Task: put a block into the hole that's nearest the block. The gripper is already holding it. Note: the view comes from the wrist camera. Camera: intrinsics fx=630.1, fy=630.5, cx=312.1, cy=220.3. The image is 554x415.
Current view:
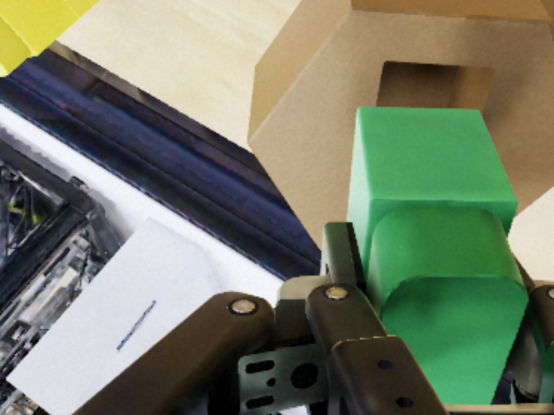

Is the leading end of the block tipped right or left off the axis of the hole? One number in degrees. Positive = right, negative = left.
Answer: -1

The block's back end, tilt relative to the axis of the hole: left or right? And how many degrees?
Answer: Right, 1 degree

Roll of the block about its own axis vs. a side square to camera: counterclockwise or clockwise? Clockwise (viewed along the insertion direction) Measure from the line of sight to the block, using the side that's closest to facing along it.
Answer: Clockwise
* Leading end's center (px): (403, 205)
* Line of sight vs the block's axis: 39 degrees
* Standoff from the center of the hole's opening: 27.0 mm
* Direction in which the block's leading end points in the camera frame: [-0.01, -0.64, 0.77]

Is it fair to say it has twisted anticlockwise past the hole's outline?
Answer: Yes

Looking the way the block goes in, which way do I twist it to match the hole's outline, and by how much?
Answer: Clockwise, 2°
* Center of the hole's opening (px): (418, 154)
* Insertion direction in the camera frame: [-0.01, -0.70, 0.72]
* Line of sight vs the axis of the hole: 39 degrees

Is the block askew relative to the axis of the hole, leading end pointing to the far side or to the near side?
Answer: Far side

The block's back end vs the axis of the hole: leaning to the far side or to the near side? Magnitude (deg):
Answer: Near side, 4 degrees

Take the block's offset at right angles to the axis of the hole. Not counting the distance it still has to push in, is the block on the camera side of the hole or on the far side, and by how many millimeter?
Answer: On the camera side, 4.8 mm.

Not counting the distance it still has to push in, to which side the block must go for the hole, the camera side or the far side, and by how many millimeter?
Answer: To the far side, 4.8 mm.
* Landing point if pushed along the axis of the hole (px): (393, 146)
